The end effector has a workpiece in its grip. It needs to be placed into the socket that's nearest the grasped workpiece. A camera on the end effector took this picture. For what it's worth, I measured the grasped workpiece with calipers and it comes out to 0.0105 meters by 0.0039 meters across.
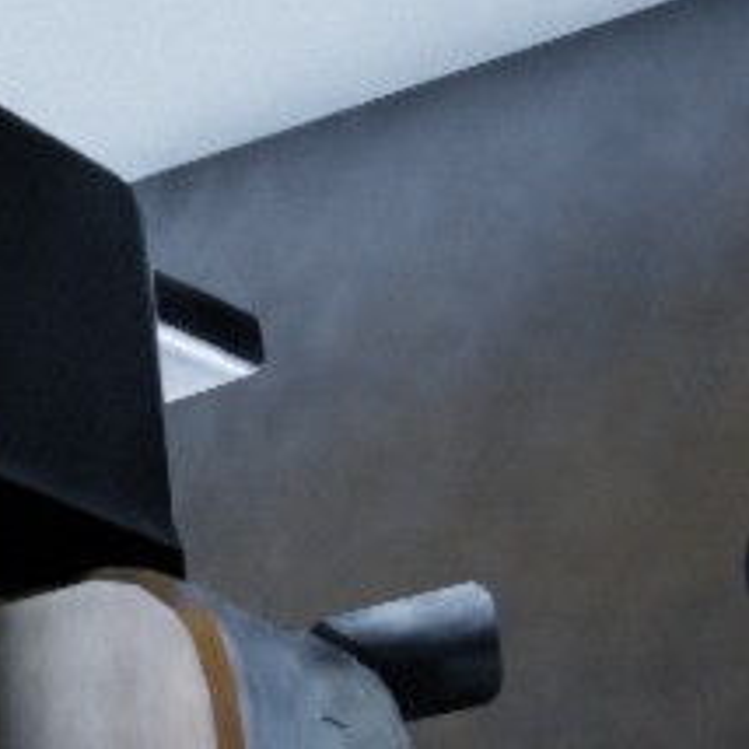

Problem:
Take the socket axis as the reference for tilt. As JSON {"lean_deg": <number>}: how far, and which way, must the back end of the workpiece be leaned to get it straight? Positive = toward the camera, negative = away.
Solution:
{"lean_deg": -4}

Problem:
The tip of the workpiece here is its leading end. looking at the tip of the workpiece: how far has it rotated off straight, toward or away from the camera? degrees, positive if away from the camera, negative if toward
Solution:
+4°

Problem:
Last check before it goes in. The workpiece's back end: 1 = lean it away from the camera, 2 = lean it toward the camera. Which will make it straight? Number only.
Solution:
1

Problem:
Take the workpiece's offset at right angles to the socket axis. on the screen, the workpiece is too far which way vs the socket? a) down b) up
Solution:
b

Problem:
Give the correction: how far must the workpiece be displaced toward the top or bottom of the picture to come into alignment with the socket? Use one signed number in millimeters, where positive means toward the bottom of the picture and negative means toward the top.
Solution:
+8 mm

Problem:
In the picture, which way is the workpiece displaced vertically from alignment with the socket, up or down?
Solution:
Up

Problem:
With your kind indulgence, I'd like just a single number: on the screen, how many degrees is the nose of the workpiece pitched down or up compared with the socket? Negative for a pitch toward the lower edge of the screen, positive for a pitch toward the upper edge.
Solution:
+7°

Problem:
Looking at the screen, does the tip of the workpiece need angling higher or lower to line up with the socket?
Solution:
Lower

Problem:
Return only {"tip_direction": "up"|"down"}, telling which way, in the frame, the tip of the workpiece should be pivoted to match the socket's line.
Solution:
{"tip_direction": "down"}

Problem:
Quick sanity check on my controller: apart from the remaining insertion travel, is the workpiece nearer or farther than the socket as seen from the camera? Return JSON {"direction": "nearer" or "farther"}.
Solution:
{"direction": "farther"}

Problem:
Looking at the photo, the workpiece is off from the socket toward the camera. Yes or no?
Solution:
No
